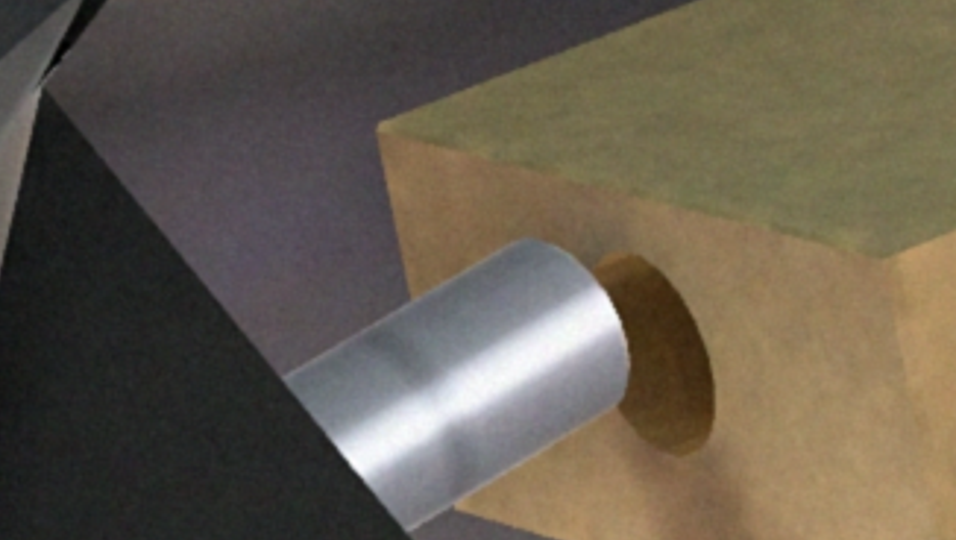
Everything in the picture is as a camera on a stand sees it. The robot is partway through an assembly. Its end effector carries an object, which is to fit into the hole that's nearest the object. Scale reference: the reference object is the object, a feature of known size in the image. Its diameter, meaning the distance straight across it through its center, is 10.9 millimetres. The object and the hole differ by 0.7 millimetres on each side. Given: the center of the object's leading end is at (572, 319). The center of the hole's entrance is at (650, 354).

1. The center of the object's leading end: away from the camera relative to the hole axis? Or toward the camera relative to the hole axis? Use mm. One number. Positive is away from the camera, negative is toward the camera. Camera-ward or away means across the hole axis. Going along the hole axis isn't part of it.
+1.9
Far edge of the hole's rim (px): (600, 374)
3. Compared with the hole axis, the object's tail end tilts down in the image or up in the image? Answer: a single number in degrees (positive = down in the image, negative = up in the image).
+8
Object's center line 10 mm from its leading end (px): (439, 398)
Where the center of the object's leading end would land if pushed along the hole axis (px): (611, 303)
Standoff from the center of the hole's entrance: 2.7 mm
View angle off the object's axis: 60 degrees
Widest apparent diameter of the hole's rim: 217 px
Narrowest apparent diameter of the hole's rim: 108 px
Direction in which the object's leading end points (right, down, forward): [0.73, -0.46, 0.51]
